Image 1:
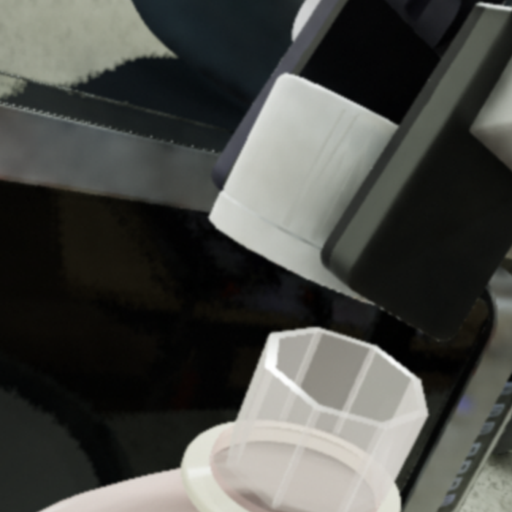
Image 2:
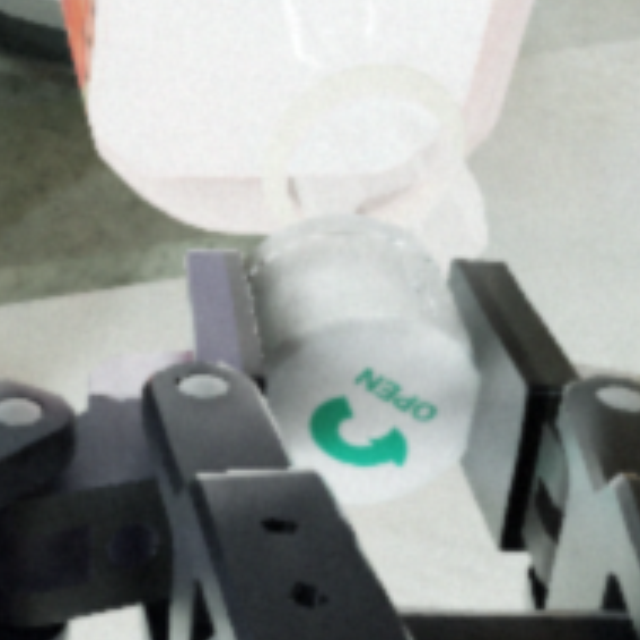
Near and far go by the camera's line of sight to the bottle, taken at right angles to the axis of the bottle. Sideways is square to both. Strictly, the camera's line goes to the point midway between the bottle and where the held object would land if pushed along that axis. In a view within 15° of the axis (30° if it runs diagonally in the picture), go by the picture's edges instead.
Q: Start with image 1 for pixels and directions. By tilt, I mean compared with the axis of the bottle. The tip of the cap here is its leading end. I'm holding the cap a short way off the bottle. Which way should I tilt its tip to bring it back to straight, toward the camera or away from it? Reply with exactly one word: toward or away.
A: away
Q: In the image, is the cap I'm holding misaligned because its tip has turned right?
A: No
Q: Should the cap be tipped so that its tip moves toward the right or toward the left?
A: Its tip should move toward the right.
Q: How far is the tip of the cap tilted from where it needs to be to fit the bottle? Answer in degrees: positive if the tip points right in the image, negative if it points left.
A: -2°
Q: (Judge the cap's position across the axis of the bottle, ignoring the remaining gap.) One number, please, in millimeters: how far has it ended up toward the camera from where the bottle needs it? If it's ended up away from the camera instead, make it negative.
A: -8.3 mm
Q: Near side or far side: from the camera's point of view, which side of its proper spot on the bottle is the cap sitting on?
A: Far side
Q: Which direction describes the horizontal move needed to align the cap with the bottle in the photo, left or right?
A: Right
